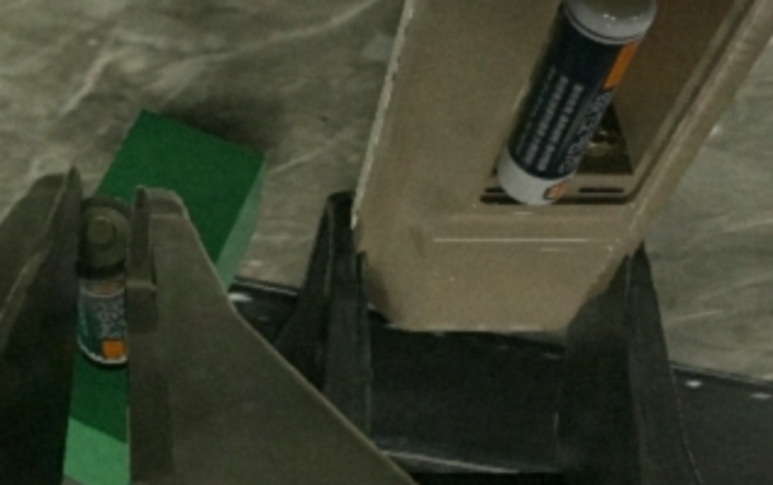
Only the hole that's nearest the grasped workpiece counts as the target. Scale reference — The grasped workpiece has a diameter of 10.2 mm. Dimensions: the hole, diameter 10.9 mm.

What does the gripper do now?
Tilt the grasped workpiece's back end 11 degrees away from the camera, pivoting on its leading end. Then push it straight in.

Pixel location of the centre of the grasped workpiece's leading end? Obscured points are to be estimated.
(112, 328)

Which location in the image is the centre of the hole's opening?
(112, 335)

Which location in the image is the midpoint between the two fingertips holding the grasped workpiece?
(100, 161)

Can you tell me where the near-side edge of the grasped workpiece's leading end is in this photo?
(113, 364)

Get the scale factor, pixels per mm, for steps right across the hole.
6.8

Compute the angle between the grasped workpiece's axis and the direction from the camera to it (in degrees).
14

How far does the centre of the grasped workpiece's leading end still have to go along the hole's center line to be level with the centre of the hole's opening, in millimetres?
3.2 mm

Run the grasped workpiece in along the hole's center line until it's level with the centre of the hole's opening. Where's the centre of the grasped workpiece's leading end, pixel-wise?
(112, 338)

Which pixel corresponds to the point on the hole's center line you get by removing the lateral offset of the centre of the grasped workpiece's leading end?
(112, 326)
